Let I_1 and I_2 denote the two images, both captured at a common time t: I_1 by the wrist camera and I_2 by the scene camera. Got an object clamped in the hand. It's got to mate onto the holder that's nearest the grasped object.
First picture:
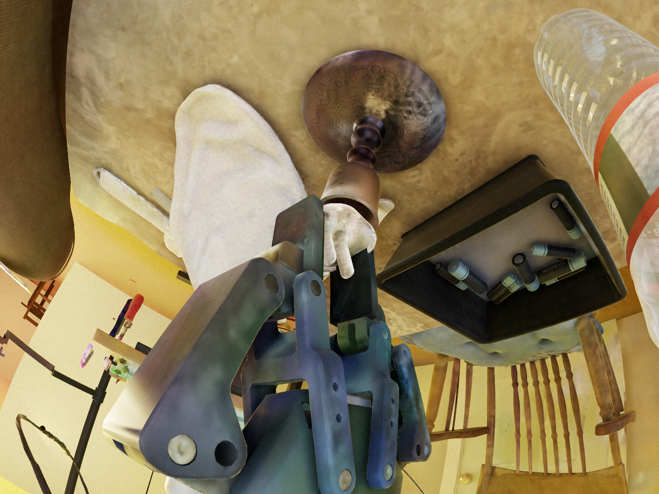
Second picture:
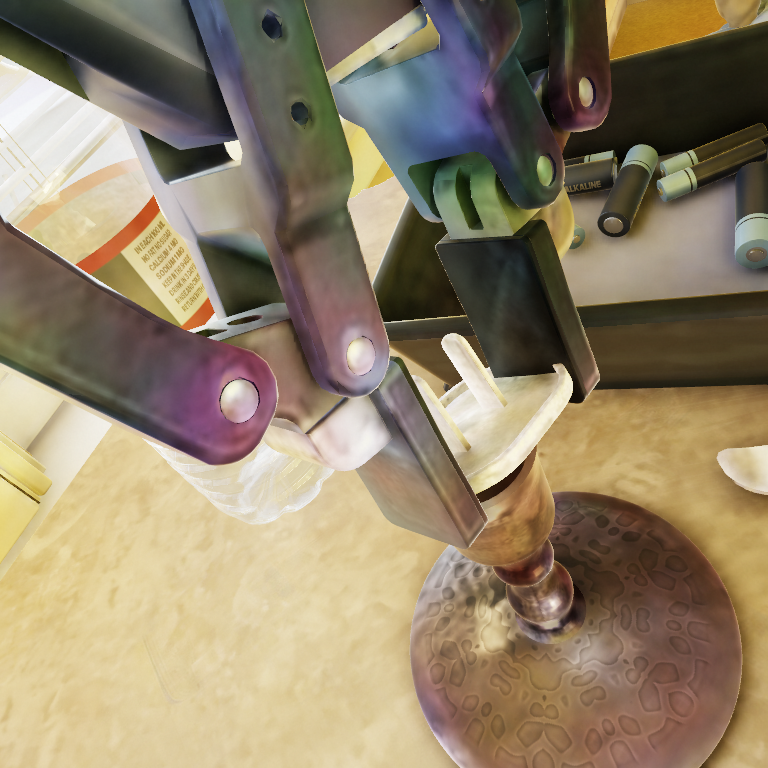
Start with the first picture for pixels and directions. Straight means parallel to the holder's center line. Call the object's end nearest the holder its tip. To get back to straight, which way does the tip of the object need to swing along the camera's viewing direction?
Toward the camera
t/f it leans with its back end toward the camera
true
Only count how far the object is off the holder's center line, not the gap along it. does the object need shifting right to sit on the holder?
yes
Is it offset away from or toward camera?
Away
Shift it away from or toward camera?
Toward
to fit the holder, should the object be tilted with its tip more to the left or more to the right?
right
